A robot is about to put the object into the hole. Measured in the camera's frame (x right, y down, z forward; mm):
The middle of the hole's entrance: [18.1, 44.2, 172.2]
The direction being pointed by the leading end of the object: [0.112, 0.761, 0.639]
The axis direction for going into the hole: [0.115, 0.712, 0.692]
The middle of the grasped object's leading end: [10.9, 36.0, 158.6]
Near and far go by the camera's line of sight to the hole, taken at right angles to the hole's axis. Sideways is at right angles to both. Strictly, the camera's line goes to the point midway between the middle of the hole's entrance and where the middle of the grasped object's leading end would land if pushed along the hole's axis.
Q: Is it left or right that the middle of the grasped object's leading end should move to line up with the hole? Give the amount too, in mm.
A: 5.4 mm right
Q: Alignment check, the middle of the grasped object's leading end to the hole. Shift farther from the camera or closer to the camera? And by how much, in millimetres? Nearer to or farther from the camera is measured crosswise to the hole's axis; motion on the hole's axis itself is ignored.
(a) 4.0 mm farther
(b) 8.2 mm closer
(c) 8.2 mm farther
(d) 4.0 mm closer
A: a
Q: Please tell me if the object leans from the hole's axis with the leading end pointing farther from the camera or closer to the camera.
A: closer
